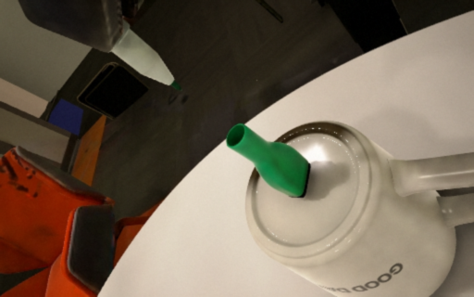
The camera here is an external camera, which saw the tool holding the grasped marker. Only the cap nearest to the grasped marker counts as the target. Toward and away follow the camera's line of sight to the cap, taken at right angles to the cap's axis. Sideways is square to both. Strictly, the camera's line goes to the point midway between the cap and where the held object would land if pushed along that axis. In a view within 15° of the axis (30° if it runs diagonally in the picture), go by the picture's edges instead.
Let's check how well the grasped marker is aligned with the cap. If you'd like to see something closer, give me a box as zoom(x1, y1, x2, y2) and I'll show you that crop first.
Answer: zoom(90, 40, 300, 250)
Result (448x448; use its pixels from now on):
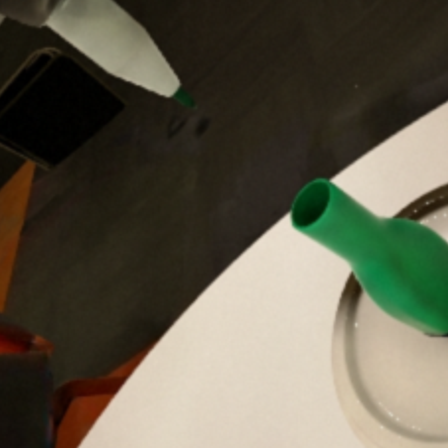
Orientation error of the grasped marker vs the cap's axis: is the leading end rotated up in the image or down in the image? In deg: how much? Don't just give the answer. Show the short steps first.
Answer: Leading end at (197, 109)
20 mm back along its center line: (92, 22)
If it were straight, that would be at (87, 31)
The difference has a component of 10.3 px up in the image
At about 7.13 px/mm, that's 10.3 / 7.13 = 1.4 mm
Its back end leans asin(1.4 / 20) = 4° that way, so its leading end points down in the image
Answer: Down, 4 degrees
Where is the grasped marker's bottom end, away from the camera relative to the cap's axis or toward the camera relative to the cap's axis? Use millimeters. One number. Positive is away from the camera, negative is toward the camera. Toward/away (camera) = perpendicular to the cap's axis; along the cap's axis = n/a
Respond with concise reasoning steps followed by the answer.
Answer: Leading end at (197, 109), cap at (310, 203)
Gap along the axis ≈ 27.0 mm
Pushed straight in, it lands at (311, 189)
Its miss has a component of 7.8 px away from the camera
Scale that way ≈ 3.17 px/mm
Offset = 7.8 / 3.17 = 2.5 mm
Answer: +2.5
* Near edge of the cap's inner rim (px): (323, 213)
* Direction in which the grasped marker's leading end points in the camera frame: [0.64, 0.50, 0.58]
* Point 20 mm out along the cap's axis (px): (228, 147)
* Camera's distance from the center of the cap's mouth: 11.7 cm
